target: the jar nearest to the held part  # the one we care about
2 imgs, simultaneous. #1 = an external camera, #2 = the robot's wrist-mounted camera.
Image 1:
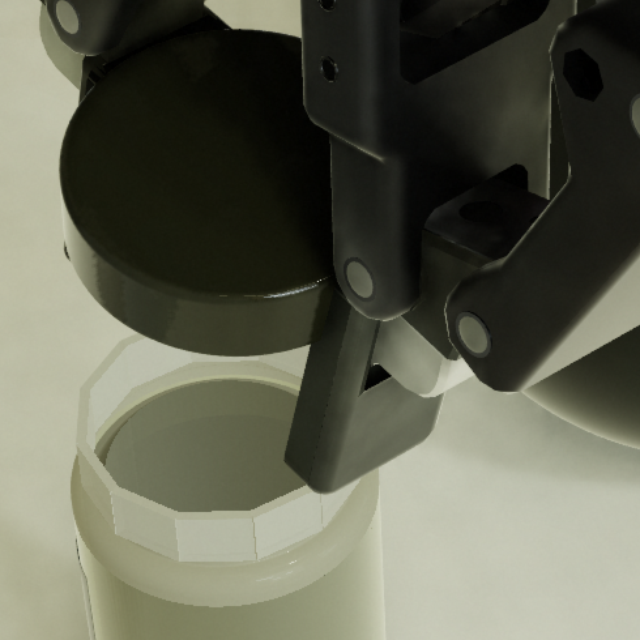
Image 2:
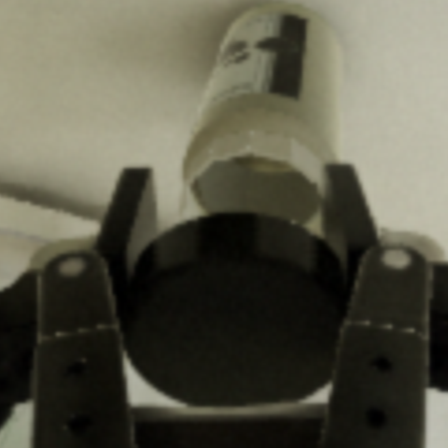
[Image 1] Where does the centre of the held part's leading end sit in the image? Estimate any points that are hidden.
(238, 218)

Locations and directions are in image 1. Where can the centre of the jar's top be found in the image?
(217, 412)

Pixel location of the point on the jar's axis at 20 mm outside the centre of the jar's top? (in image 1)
(208, 308)

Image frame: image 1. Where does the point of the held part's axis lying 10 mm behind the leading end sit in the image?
(237, 167)

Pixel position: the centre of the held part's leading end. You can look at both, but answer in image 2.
(238, 294)

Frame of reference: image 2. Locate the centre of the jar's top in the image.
(254, 214)

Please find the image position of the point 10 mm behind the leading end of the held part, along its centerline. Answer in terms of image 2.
(238, 335)

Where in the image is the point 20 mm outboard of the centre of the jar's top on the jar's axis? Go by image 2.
(245, 272)

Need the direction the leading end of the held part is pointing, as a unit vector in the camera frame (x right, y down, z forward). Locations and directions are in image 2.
[0.00, -0.51, 0.86]

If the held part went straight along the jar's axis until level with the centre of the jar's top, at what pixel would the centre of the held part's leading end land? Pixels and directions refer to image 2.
(255, 195)

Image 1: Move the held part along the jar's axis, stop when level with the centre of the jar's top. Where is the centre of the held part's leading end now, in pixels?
(252, 391)

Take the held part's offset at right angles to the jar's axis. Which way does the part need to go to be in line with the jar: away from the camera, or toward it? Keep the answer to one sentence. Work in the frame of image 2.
It needs to go away from the camera.

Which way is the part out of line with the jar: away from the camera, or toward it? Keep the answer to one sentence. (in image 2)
It is out of line toward the camera.

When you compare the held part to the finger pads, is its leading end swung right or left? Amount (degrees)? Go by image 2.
Right, 0.3°

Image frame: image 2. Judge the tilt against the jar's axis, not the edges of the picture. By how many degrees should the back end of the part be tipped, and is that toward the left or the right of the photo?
7.0°, toward the left.

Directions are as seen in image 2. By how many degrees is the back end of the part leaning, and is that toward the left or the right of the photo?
7.0°, toward the right.

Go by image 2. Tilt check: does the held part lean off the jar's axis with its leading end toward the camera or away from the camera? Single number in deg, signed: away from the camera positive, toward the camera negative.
-1.1
